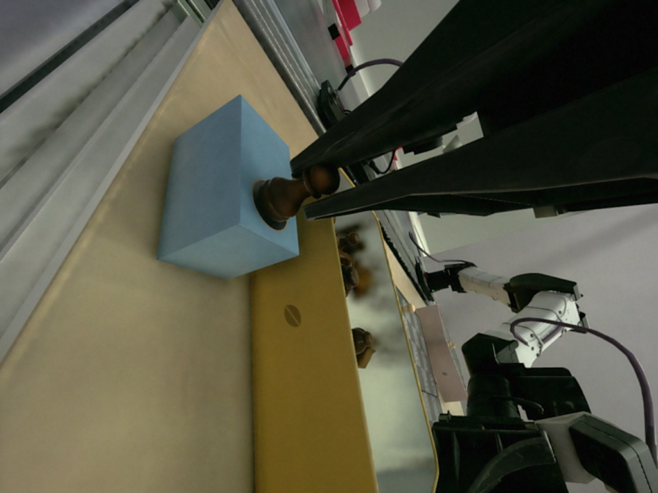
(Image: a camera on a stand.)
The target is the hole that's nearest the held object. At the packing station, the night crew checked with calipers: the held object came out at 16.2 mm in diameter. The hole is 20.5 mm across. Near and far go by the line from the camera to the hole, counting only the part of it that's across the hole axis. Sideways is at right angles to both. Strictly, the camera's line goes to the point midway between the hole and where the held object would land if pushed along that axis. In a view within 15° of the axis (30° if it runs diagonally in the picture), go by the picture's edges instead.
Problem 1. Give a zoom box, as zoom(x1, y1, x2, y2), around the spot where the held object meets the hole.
zoom(200, 130, 350, 280)
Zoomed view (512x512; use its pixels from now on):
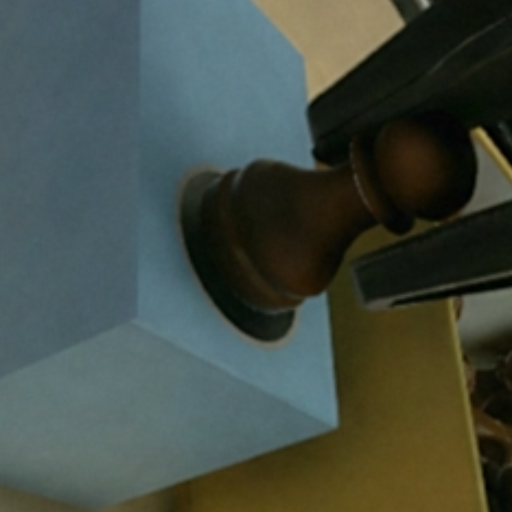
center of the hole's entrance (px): (243, 256)
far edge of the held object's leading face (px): (273, 236)
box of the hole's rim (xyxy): [180, 170, 296, 342]
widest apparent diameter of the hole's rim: 186 px
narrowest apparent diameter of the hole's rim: 91 px
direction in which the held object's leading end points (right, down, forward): [-0.88, 0.31, 0.37]
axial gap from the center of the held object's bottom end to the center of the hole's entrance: 1.7 mm
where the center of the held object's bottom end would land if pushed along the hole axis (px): (230, 255)
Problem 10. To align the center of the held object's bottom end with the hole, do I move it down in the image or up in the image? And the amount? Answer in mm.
0.7 mm down
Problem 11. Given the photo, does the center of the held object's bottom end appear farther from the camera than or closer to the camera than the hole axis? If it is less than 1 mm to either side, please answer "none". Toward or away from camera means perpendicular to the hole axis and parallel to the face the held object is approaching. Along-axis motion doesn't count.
closer
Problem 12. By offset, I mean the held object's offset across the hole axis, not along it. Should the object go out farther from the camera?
Yes
